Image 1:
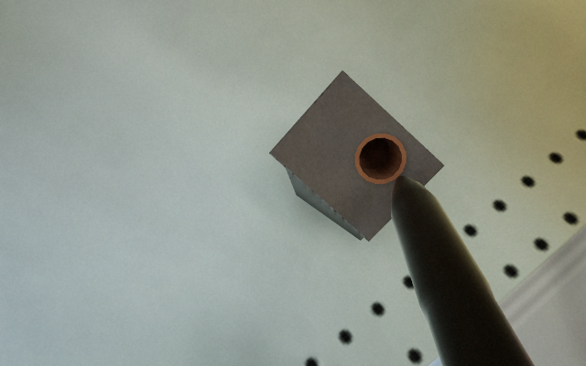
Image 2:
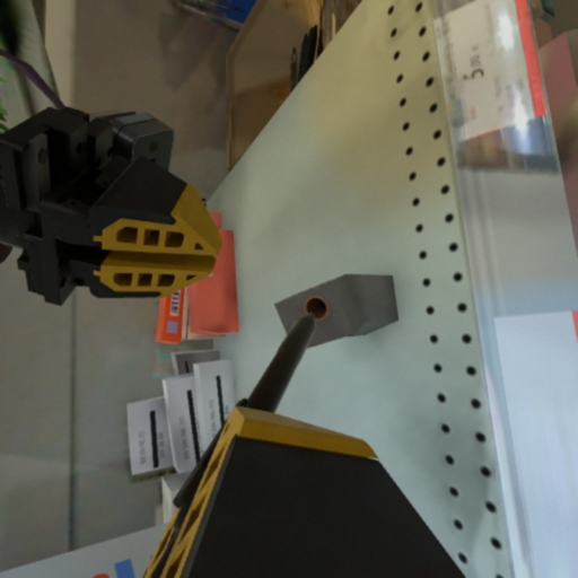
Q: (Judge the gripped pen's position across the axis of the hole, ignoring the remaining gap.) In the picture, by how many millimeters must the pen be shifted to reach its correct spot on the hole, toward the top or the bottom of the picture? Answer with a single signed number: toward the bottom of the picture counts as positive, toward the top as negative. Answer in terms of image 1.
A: -3.6 mm
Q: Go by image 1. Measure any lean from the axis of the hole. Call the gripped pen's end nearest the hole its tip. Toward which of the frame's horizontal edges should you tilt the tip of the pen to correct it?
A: Toward the bottom edge
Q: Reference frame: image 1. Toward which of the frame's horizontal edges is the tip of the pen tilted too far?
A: Toward the top edge
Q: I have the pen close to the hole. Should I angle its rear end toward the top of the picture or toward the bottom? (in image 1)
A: Top
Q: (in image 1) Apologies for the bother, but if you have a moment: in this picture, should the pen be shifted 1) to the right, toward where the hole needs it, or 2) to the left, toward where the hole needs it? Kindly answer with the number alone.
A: 2
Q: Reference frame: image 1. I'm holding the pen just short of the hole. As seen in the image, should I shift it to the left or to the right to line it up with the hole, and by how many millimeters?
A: To the left, 2.9 mm
